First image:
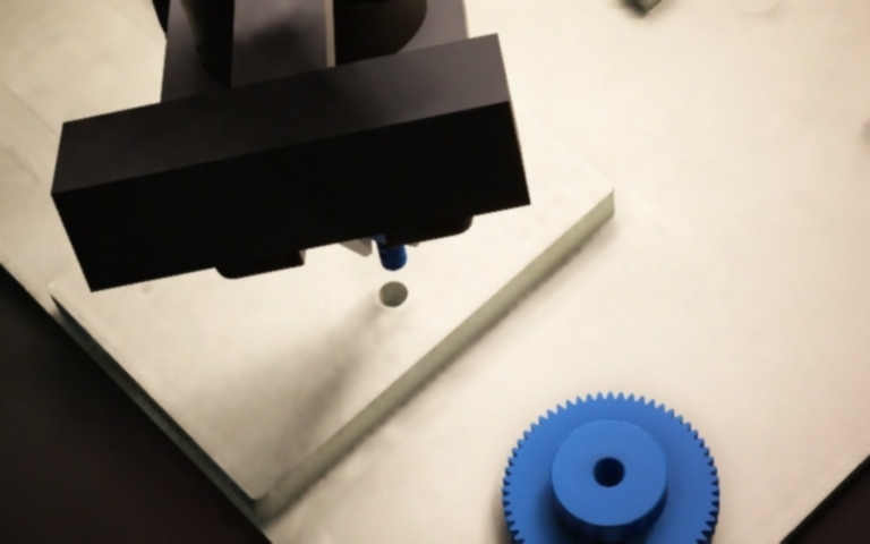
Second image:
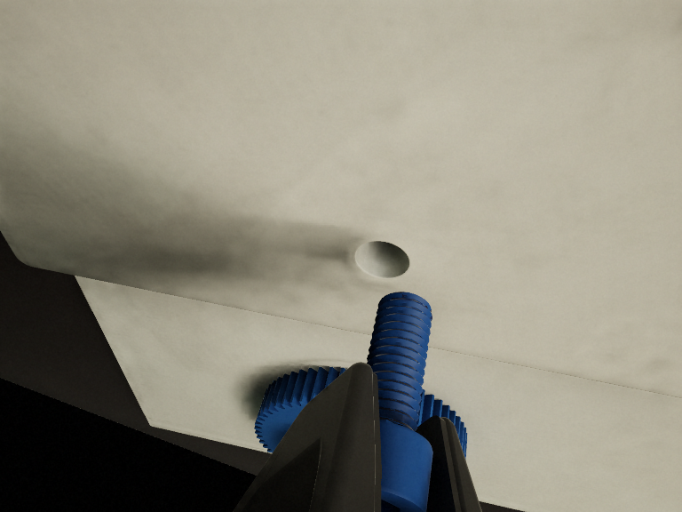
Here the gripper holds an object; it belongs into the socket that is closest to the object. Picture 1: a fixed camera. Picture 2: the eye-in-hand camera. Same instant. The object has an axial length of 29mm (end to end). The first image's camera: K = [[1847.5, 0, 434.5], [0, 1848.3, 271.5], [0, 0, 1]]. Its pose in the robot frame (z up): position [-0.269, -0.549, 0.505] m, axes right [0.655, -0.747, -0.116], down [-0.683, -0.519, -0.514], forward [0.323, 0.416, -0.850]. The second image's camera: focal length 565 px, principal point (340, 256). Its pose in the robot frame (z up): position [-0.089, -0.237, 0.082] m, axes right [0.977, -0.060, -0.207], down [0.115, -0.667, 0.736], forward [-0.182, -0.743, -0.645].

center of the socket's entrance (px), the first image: (393, 294)
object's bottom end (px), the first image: (394, 260)
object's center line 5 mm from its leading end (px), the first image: (392, 251)
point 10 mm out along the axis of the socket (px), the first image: (388, 277)
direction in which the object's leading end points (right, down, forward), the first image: [0.10, 0.49, 0.86]
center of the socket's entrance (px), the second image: (381, 260)
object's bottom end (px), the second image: (405, 308)
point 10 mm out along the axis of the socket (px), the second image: (371, 308)
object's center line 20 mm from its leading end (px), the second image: (383, 436)
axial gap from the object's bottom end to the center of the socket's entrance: 10.8 mm
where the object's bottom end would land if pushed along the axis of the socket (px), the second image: (414, 254)
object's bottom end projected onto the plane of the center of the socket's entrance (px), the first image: (398, 278)
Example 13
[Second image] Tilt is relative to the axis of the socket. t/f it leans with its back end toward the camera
false
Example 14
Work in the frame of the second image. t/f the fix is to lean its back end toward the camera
true
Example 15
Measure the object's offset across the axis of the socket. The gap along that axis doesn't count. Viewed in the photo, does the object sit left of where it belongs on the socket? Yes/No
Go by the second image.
No
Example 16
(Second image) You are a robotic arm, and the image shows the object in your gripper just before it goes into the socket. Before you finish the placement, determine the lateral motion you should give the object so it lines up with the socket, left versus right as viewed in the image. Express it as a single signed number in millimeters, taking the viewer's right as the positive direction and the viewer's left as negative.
-5.0 mm
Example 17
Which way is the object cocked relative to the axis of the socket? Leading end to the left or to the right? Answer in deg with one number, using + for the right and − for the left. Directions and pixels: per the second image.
0.2
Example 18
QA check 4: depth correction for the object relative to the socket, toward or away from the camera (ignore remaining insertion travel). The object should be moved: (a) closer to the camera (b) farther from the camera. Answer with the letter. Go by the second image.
b
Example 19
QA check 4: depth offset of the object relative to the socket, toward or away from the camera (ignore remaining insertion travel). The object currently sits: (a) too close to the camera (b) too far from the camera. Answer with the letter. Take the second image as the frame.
a
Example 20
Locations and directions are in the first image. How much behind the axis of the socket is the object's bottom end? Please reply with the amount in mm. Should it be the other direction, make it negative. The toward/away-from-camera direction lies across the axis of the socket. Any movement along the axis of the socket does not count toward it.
5.0
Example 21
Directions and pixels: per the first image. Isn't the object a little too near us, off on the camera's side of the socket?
No
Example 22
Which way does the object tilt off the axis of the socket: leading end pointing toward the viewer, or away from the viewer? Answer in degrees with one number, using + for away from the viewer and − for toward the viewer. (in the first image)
1.7
